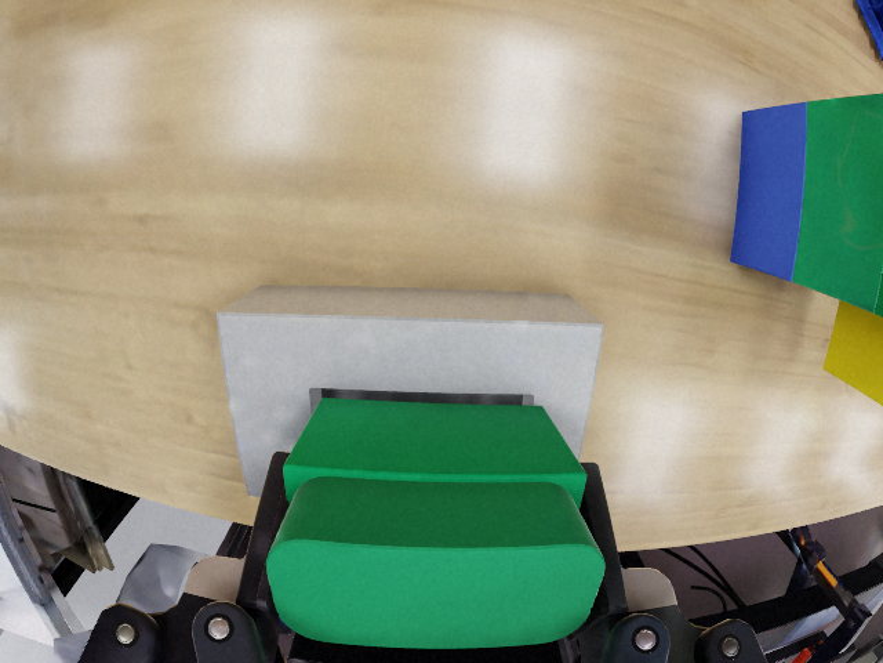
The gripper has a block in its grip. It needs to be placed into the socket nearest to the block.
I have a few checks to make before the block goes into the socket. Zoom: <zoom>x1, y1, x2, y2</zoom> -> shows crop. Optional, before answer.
<zoom>200, 203, 660, 663</zoom>
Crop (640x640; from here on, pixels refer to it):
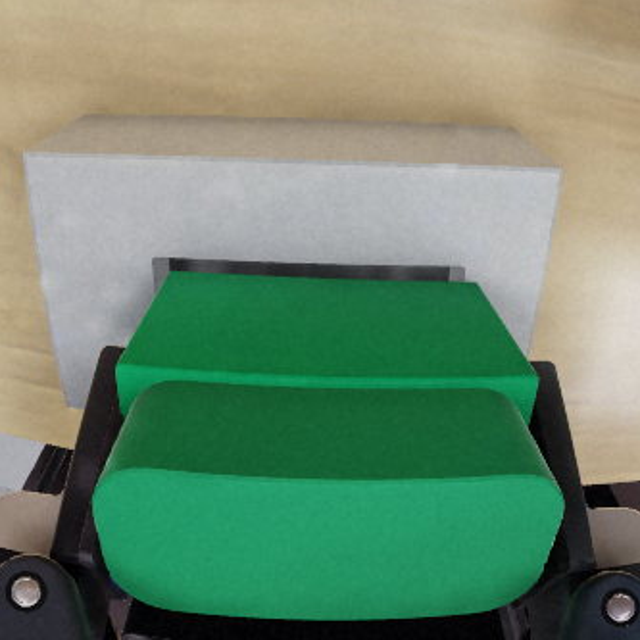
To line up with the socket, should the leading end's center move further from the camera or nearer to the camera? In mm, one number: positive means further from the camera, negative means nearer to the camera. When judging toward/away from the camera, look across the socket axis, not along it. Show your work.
Leading end at (321, 346), socket at (306, 333)
Gap along the axis ≈ 6.5 mm
Pushed straight in, it lands at (321, 329)
Its miss has a component of 4.0 px nearer to the camera
Scale that way ≈ 3.86 px/mm
Offset = 4.0 / 3.86 = 1.0 mm
So: +1.0
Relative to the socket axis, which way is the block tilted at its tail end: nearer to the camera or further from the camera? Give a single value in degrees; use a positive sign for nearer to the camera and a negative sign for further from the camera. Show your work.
If it were straight, the block would be seen about 34° from end-on
It's seen about 29° from end-on
Its tail end leans 34 - 29 = 5° nearer to the camera, so its leading end points further from the camera
So: +5
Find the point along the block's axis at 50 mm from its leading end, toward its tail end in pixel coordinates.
(328, 517)
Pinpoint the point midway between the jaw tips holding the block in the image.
(325, 375)
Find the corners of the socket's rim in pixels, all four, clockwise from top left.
(151, 256), (466, 266), (446, 395), (165, 386)
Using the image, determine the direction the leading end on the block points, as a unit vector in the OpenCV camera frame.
[-0.04, -0.23, 0.97]
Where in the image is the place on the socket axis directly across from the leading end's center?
(305, 350)
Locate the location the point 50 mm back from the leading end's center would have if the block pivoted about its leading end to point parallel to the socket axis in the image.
(320, 537)
